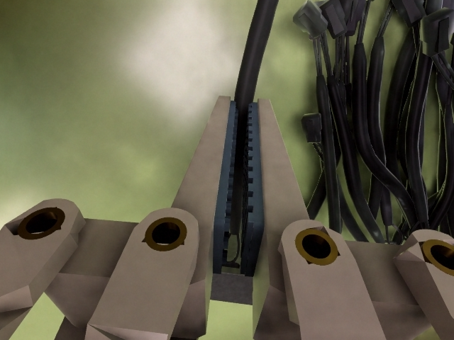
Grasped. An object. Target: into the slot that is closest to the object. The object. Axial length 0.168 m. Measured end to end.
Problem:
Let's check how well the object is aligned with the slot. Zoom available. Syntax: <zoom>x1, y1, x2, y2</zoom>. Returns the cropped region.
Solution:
<zoom>180, 190, 280, 290</zoom>
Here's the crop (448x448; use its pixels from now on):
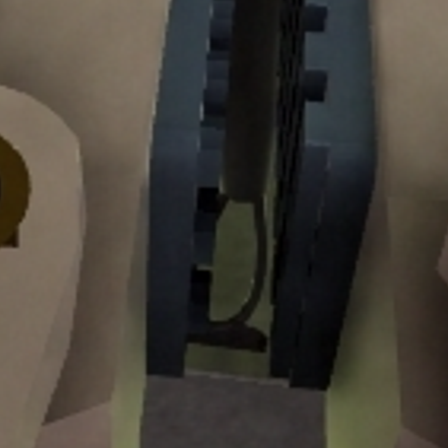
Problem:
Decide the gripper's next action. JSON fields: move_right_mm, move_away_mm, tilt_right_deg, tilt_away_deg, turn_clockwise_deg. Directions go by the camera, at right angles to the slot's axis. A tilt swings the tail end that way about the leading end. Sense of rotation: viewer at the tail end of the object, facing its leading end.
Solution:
{"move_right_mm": 0.8, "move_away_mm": 0.1, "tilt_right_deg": 0, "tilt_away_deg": 3, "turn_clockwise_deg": 0}
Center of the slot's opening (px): (220, 333)
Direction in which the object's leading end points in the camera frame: [-0.10, 0.84, 0.53]
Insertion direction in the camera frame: [-0.11, 0.87, 0.48]
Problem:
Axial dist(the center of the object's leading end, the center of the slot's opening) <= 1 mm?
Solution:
Yes
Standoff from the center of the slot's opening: 0.5 mm
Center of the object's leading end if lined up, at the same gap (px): (221, 331)
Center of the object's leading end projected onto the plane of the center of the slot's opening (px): (213, 333)
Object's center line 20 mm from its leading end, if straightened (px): (234, 205)
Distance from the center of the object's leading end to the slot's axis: 0.8 mm
